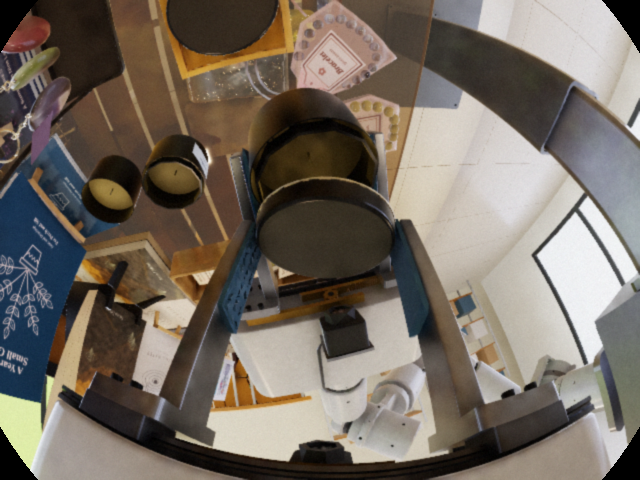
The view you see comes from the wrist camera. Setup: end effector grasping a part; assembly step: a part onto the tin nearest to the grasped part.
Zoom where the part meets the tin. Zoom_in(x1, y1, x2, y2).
zoom_in(190, 60, 440, 310)
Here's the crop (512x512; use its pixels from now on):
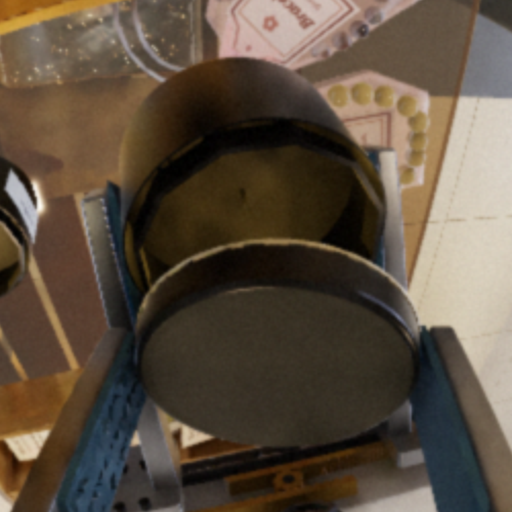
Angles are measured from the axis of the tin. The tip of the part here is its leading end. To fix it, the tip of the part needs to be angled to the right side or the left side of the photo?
It needs to be angled to the left side.
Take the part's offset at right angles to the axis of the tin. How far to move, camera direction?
16.9 mm toward the camera.
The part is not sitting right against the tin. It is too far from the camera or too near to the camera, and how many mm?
Too far from the camera, by 16.9 mm.
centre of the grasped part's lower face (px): (278, 347)
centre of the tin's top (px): (263, 254)
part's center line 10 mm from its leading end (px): (277, 382)
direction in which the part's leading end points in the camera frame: [0.03, -0.81, 0.58]
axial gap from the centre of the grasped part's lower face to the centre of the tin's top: 13.9 mm
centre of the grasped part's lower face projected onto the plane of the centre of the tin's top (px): (264, 305)
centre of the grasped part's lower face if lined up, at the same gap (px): (278, 296)
